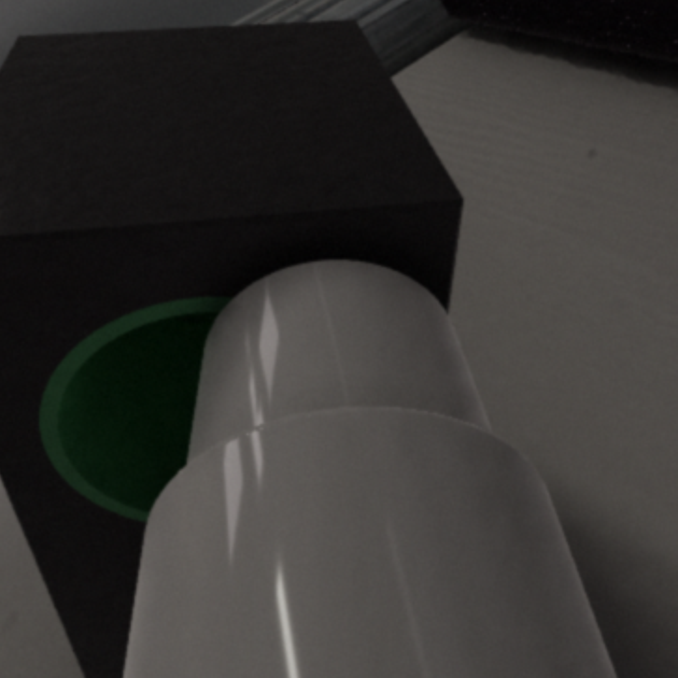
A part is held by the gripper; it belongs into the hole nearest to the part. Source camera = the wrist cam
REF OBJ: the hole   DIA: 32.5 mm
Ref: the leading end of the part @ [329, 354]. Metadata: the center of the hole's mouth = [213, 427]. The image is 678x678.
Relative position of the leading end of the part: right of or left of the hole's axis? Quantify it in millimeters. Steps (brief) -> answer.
Leading end at [329, 354], hole at [213, 427]
Gap along the axis ≈ 1.9 mm
Pushed straight in, it lands at [327, 342]
Its miss has a component of 123.5 px right
Scale that way ≈ 9.43 px/mm
Offset = 123.5 / 9.43 = 13.1 mm
Final answer: 13.1 mm right
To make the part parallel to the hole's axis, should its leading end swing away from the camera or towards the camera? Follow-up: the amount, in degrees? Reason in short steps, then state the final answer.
Leading end at [329, 354]
20 mm back along its center line: [347, 529]
If it were straight, that would be at [369, 524]
The difference has a component of 3.1 px away from the camera
At about 7.47 px/mm, that's 3.1 / 7.47 = 0.4 mm
Its back end leans asin(0.4 / 20) = 1° that way, so its leading end points towards the camera
Final answer: 1° away
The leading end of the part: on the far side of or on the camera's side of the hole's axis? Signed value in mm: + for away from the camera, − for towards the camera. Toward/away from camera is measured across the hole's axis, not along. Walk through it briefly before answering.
Leading end at [329, 354], hole at [213, 427]
Gap along the axis ≈ 1.9 mm
Pushed straight in, it lands at [327, 342]
Its miss has a component of 68.4 px towards the camera
Scale that way ≈ 6.72 px/mm
Offset = 68.4 / 6.72 = 10.2 mm
Final answer: -10.2
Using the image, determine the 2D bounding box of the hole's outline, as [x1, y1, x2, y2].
[57, 312, 358, 518]
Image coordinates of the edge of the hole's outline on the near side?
[190, 313]
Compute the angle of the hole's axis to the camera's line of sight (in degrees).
48
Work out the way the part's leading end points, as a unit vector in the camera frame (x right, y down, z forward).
[-0.06, -0.62, 0.78]
